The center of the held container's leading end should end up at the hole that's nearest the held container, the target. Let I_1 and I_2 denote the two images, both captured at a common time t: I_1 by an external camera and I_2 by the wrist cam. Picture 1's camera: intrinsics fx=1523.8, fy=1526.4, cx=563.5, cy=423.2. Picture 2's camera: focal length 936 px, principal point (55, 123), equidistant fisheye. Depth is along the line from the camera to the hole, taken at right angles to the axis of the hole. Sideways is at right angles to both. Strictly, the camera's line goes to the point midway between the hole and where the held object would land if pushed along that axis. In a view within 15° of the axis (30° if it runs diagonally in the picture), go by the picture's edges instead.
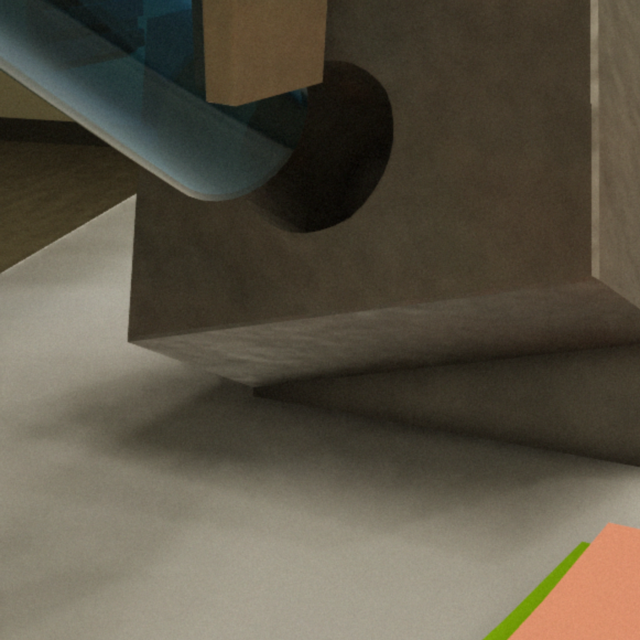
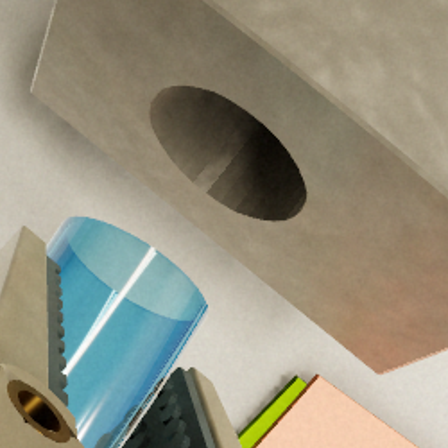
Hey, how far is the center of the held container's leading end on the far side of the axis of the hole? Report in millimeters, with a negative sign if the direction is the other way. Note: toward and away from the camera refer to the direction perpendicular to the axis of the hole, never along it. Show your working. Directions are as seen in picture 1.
Picture 1: leading end at (228, 116), hole at (314, 145)
Picture 2: leading end at (132, 272), hole at (225, 156)
Let g be the gap along the axis, d the offset away from picture 1's camera, and s the offset downward in picture 1
s ≈ 3.1 mm
In picture 1 it looks 12.5 mm out along the axis: 0.64 g + 0.77 d - 0.01 s = 12.5
In picture 2 it looks 21.7 mm out along the axis: 0.88 g - 0.28 d + 0.39 s = 21.7
Solving: g = 22.5 mm, d = -2.4 mm
Answer: -2.4

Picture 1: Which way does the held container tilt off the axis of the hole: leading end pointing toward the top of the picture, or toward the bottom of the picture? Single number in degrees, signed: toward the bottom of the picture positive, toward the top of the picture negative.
3

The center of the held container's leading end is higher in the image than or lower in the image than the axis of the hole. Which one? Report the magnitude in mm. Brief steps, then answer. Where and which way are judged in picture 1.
Leading end at (228, 116), hole at (314, 145)
Gap along the axis ≈ 22.6 mm
Pushed straight in, it lands at (314, 169)
Its miss has a component of 20.0 px toward the bottom of the picture
Scale that way ≈ 6.38 px/mm
Offset = 20.0 / 6.38 = 3.1 mm
Answer: 3.1 mm lower

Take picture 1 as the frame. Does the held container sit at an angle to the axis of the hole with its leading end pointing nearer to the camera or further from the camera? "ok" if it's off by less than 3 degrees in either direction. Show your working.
If it were straight, the held container would be seen about 43° from end-on
It's seen about 39° from end-on
Its rear end leans 43 - 39 = 4° nearer to the camera, so its leading end points further from the camera
Answer: further
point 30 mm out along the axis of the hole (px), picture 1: (196, 70)
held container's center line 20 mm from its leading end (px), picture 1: (148, 57)
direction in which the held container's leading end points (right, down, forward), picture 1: [0.32, 0.20, 0.92]
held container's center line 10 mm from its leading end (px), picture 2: (96, 326)
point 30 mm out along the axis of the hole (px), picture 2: (106, 302)
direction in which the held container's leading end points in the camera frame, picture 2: [0.56, -0.72, 0.41]
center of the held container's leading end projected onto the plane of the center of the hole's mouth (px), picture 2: (218, 166)

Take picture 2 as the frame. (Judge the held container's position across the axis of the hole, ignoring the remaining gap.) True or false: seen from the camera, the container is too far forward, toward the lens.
False

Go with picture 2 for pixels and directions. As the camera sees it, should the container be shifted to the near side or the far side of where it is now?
the near side
